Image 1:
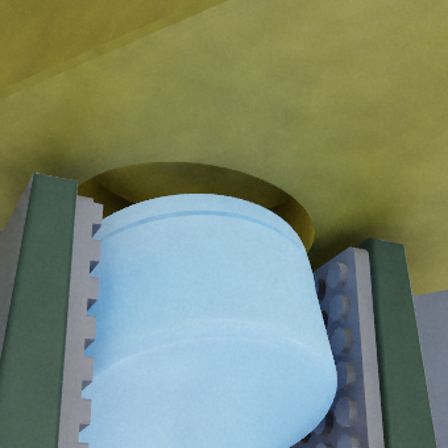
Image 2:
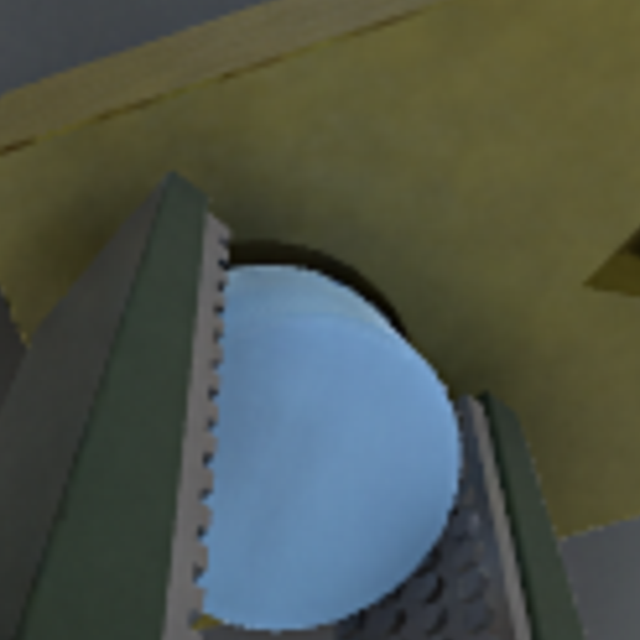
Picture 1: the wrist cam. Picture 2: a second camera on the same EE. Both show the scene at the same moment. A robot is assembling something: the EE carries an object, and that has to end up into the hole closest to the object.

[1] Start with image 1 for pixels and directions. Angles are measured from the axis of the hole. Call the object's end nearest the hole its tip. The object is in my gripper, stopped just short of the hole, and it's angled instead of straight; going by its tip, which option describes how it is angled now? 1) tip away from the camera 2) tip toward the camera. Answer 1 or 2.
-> 1
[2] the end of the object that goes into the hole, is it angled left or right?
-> left
